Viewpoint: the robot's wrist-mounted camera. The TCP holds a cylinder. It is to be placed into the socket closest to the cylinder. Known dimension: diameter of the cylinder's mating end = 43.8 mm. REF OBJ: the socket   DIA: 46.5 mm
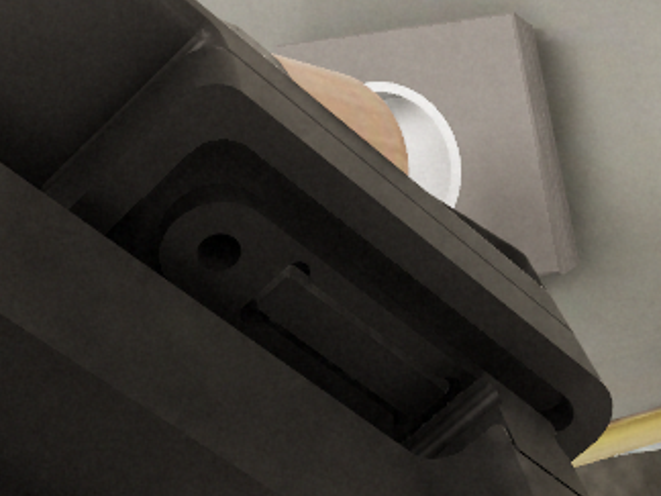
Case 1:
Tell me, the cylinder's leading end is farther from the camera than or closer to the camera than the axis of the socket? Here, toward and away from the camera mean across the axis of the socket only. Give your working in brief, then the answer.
Leading end at (321, 163), socket at (380, 163)
Gap along the axis ≈ 85.8 mm
Pushed straight in, it lands at (423, 165)
Its miss has a component of 42.6 px closer to the camera
Scale that way ≈ 2.97 px/mm
Offset = 42.6 / 2.97 = 14.3 mm
Answer: closer
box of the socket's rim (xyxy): [316, 91, 450, 240]
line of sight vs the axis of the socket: 19 deg
